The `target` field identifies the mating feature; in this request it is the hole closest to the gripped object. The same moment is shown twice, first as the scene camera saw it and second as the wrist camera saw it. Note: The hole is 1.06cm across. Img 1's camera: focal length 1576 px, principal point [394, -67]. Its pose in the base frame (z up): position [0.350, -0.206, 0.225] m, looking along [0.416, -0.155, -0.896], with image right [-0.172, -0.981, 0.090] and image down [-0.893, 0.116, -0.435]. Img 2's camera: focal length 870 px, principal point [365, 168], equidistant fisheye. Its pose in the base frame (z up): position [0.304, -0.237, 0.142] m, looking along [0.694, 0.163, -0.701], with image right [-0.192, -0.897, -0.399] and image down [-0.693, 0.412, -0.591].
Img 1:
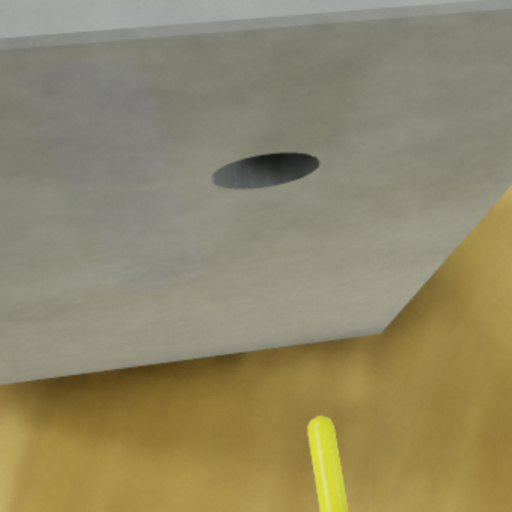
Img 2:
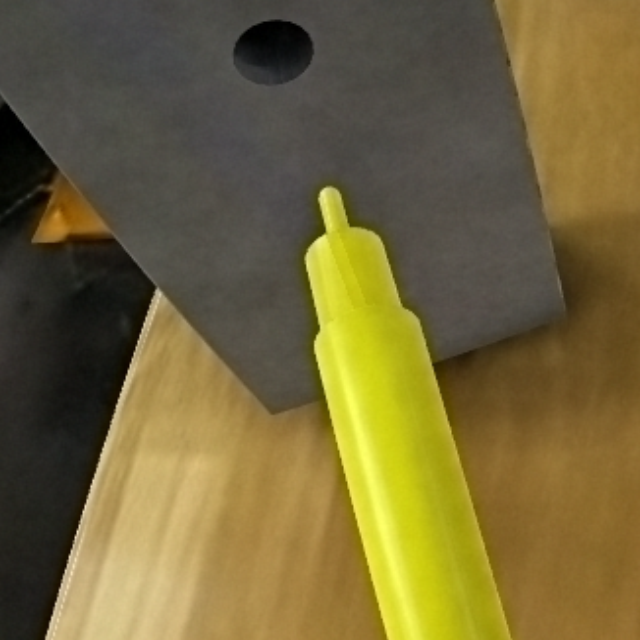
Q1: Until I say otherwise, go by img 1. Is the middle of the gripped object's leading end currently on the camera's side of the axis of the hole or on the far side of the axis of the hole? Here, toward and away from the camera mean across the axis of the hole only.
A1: far side
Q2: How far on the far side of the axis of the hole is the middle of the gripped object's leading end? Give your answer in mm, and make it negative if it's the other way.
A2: 4.2
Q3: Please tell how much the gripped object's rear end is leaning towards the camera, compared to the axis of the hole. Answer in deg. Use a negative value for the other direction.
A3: -1
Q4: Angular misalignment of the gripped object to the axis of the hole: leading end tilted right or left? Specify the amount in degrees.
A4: left, 1°
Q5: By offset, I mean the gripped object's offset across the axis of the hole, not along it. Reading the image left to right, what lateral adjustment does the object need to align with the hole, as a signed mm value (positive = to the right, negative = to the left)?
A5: -1.6 mm
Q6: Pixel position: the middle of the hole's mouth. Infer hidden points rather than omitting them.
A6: [265, 171]
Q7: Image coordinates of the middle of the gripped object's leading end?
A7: [318, 415]
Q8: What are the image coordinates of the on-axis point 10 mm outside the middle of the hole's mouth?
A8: [280, 272]
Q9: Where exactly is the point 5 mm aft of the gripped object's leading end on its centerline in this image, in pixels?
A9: [327, 471]
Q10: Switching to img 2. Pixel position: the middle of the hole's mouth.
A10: [273, 53]
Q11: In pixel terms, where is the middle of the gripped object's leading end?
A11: [327, 189]
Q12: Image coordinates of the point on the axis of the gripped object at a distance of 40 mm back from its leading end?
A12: [413, 514]
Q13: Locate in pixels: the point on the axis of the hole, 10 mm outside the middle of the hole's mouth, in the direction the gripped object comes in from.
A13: [282, 102]
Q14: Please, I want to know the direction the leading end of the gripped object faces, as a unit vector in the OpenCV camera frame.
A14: [-0.21, -0.69, 0.69]
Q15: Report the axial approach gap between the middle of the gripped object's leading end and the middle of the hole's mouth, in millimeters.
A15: 22.8 mm
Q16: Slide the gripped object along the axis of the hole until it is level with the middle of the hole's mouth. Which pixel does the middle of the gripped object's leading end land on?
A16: [300, 67]
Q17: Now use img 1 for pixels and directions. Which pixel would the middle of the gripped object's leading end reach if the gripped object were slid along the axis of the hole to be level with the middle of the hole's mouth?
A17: [283, 180]
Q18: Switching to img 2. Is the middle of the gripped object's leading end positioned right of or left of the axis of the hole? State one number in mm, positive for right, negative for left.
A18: 3.0
